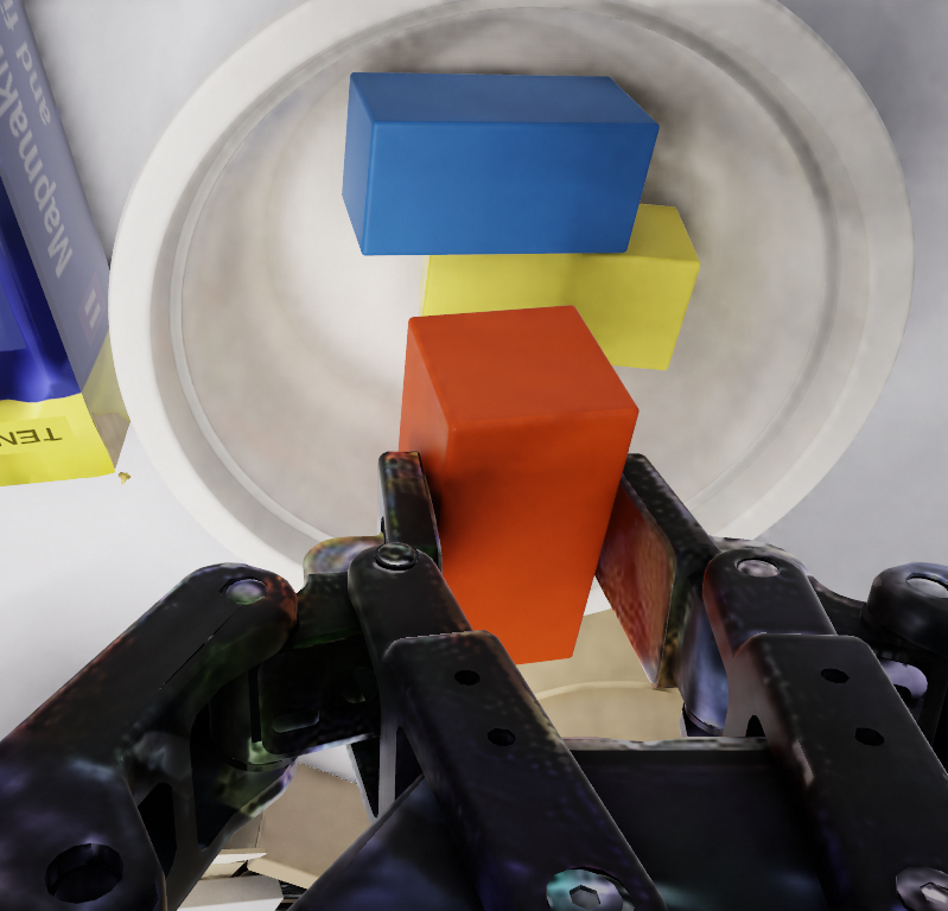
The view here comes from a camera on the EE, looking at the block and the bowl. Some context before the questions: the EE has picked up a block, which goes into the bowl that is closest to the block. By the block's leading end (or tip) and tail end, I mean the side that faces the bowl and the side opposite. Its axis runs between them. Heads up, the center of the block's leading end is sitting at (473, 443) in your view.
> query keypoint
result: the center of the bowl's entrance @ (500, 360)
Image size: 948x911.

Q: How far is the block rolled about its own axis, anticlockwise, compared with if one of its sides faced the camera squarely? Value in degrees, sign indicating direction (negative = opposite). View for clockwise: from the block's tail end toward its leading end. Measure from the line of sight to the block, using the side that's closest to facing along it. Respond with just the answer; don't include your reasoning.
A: -23
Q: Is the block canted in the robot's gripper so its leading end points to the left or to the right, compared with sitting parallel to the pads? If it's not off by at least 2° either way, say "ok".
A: Left
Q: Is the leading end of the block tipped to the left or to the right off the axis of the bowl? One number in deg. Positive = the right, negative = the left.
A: -10
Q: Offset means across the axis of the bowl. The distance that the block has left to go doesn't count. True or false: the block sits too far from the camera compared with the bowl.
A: True
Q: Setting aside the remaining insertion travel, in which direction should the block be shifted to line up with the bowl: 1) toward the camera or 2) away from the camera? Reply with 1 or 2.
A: 1
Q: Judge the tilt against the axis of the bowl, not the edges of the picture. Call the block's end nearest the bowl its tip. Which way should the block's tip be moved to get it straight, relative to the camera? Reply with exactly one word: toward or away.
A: away
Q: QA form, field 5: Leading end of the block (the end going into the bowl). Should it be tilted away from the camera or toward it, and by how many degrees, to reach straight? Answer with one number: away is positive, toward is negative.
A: 6°
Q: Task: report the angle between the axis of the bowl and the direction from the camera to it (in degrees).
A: 33°
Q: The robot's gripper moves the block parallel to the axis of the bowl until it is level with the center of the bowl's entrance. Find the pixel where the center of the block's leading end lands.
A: (464, 372)
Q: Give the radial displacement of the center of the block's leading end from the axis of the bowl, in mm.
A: 8 mm
